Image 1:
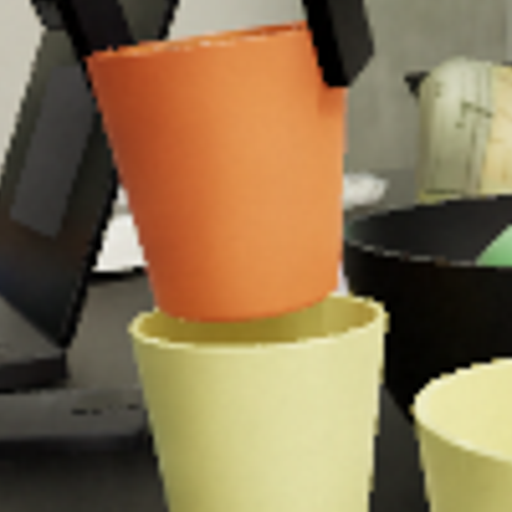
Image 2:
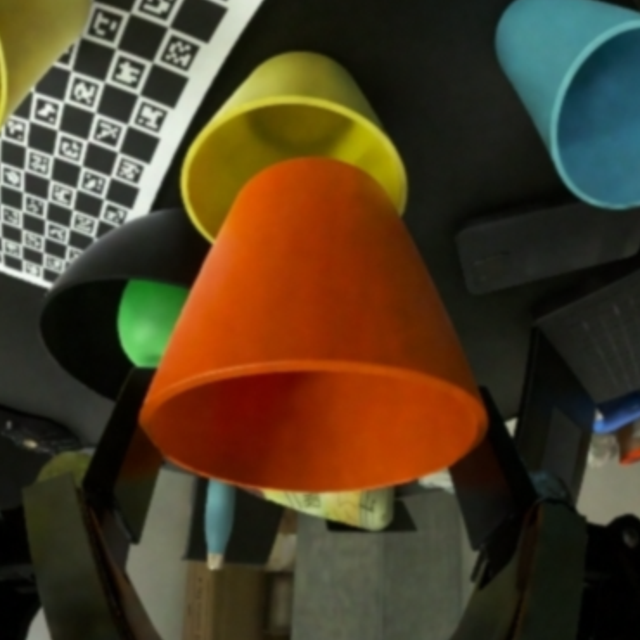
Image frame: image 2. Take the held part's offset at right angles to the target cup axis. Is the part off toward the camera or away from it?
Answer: away

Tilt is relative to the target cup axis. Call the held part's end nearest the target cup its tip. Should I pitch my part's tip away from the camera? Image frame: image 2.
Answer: No.

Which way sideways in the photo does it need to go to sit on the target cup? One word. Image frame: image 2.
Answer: left
